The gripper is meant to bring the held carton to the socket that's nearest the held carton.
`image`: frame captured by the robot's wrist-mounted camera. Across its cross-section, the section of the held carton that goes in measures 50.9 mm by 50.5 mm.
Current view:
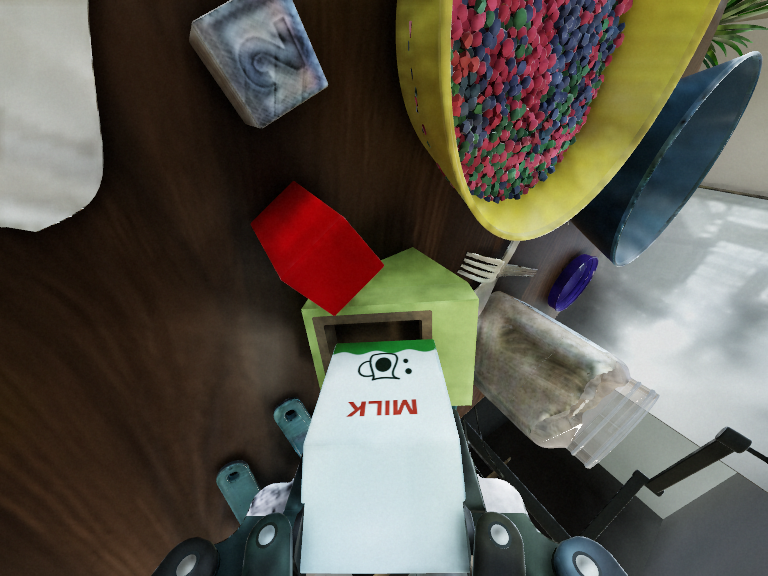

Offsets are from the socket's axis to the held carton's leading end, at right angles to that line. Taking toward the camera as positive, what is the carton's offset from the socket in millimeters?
-2.1 mm
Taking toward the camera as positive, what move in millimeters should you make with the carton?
2.1 mm
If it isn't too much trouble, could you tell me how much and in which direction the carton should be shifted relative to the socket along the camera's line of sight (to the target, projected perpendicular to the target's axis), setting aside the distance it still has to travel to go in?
2.1 mm toward the camera
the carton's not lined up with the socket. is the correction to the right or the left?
to the left
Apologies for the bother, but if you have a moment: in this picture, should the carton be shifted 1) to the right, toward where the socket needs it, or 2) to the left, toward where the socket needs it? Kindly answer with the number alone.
2
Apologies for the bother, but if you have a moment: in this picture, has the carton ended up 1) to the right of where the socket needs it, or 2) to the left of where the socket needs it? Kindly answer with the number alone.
1
